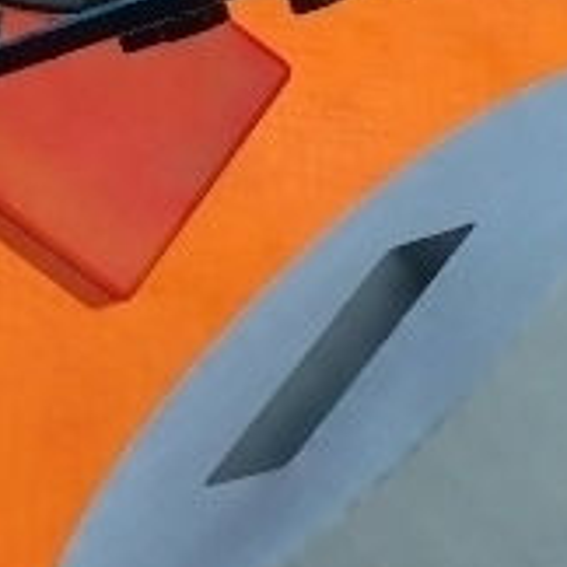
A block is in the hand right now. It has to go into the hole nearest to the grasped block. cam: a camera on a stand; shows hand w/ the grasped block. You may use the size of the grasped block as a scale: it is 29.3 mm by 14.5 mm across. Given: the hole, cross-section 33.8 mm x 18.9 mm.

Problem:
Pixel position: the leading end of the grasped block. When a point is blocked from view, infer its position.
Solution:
[197, 193]
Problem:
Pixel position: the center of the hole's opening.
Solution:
[339, 354]
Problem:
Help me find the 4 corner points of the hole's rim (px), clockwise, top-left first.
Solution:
[387, 249], [480, 219], [287, 467], [198, 489]
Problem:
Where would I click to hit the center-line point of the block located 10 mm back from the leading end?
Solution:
[117, 132]
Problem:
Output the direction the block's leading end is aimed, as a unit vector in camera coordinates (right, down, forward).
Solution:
[0.79, 0.60, 0.16]
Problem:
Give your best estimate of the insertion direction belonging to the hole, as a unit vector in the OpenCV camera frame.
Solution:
[0.68, 0.68, 0.26]
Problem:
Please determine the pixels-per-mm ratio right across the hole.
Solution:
10.1
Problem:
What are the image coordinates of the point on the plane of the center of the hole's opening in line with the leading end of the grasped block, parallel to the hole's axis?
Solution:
[345, 343]
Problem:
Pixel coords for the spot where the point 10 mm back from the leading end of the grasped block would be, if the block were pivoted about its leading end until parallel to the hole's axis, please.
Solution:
[127, 123]
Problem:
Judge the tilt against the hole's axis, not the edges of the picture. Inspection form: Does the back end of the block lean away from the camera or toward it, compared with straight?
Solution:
The back end leans 6° away from the camera.
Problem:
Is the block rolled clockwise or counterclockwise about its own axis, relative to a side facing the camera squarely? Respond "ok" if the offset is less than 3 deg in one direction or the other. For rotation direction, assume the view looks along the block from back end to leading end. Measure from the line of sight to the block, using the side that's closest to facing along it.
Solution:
counterclockwise
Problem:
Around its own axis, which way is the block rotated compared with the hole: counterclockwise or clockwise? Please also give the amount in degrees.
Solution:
13 deg clockwise
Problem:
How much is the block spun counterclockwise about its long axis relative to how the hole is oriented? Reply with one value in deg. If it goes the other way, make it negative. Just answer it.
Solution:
-13
